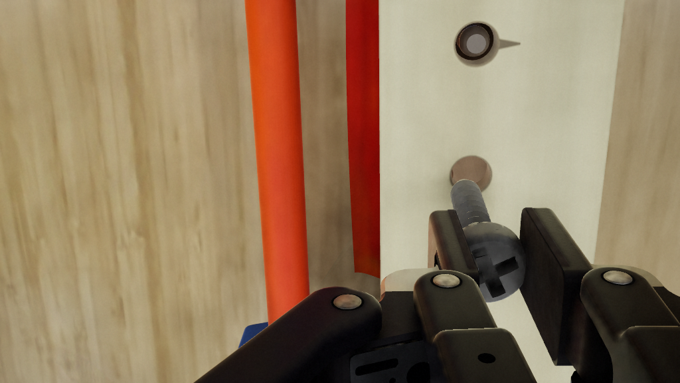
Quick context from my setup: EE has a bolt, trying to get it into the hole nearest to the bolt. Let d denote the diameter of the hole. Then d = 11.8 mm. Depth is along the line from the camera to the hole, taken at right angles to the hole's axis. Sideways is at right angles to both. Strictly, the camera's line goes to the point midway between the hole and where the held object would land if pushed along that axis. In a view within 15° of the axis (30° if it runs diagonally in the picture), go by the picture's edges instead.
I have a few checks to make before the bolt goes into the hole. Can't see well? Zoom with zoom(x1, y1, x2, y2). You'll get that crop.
zoom(410, 120, 530, 240)
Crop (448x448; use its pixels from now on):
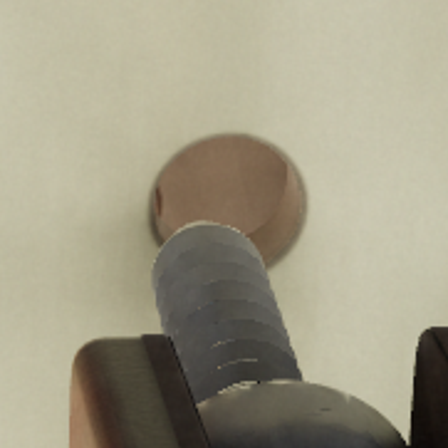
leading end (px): [200, 252]
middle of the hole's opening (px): [227, 208]
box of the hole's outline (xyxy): [153, 138, 302, 276]
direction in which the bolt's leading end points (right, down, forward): [0.04, -0.42, 0.91]
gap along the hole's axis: 2.1 mm
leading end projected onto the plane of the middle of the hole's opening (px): [197, 243]
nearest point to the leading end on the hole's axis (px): [231, 217]
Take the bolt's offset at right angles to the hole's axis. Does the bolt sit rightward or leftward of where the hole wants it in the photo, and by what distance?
Leftward, 3.3 mm
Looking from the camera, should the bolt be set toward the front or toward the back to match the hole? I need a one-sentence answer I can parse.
It should be set toward the front.
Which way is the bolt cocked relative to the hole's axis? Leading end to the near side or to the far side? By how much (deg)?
near side, 4 degrees
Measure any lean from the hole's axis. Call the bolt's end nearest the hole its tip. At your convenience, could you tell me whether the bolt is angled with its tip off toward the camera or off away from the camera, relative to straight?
Toward
